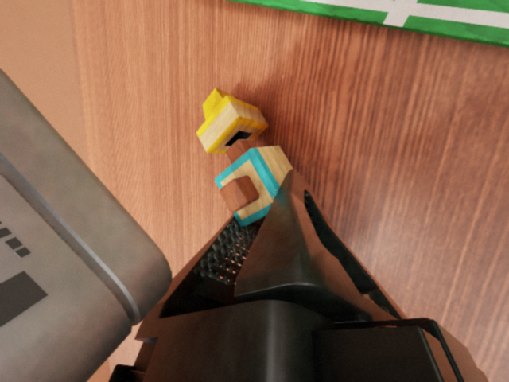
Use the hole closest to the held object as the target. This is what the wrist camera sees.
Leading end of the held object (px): [237, 144]
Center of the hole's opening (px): [238, 139]
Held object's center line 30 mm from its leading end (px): [263, 189]
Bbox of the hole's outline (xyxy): [224, 130, 253, 146]
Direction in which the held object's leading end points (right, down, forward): [-0.50, -0.86, 0.07]
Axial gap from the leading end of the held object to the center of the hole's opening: 5.9 mm
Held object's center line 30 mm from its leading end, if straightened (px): [261, 189]
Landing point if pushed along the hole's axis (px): [232, 136]
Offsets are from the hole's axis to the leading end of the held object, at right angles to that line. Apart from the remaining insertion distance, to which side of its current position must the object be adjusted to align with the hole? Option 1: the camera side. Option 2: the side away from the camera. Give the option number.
2
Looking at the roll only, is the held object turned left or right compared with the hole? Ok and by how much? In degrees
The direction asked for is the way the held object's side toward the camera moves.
Left, 2°
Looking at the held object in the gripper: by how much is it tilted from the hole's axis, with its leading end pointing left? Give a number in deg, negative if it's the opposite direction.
+1
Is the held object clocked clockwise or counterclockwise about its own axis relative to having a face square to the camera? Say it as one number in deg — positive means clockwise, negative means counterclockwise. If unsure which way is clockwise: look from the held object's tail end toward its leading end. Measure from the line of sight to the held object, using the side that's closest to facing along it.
-33
